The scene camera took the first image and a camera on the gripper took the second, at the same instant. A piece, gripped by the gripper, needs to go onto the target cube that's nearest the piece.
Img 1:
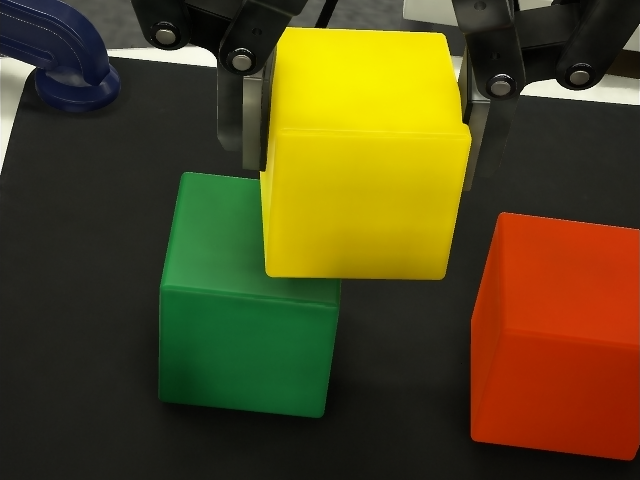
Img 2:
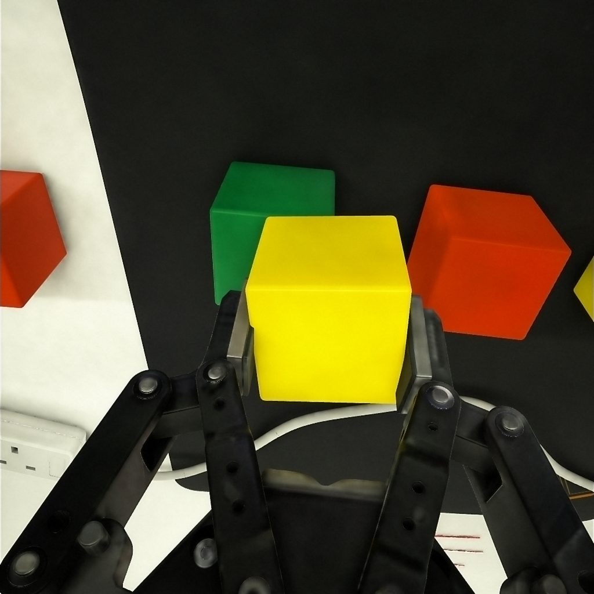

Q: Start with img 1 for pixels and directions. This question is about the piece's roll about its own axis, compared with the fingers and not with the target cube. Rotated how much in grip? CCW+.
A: +7°

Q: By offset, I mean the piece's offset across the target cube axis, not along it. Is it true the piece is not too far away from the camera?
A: No

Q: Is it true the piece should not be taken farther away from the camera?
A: Yes

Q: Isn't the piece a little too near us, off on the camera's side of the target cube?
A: No

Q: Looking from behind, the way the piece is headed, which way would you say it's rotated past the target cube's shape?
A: Counterclockwise.

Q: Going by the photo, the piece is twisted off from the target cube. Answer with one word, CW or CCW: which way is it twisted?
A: CCW

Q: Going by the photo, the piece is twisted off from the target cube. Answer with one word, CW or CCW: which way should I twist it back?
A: CW

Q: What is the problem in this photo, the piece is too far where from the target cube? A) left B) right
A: B

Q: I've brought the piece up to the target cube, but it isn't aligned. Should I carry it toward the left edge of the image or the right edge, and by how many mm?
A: The left edge, 25 mm

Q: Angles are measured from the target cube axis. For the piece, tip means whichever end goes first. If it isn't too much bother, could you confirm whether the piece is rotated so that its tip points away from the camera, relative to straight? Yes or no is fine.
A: No
